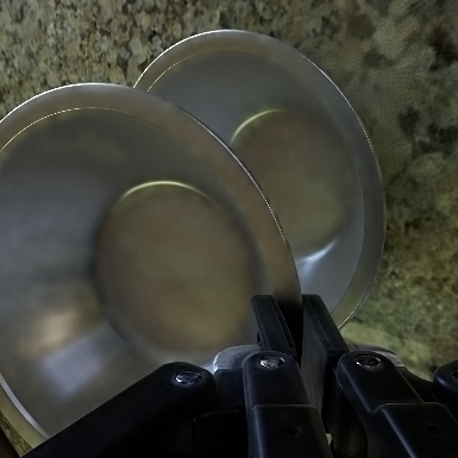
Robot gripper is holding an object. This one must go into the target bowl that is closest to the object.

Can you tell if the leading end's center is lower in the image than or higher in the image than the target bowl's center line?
lower
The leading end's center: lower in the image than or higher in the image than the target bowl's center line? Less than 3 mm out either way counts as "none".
lower
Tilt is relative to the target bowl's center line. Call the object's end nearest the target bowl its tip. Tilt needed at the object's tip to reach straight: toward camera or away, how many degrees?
Toward, 13°
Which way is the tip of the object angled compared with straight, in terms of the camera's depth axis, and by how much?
Away from the camera, 13°
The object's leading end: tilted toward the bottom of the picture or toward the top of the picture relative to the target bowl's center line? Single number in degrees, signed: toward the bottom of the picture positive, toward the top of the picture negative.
1
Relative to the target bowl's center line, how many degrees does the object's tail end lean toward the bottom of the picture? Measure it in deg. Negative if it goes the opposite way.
-1
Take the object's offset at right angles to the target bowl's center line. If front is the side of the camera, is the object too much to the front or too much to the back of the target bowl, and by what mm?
Too much to the back, 9.7 mm.
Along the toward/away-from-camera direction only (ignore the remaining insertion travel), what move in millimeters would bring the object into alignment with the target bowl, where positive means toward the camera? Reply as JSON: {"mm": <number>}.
{"mm": 9.7}
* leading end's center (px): [172, 272]
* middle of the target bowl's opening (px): [225, 204]
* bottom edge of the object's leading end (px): [207, 359]
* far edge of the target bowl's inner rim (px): [136, 245]
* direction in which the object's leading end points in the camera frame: [0.48, -0.19, 0.85]
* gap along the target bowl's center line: 34.3 mm
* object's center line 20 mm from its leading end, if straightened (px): [137, 288]
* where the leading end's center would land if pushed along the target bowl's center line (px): [224, 248]
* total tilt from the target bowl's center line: 13°
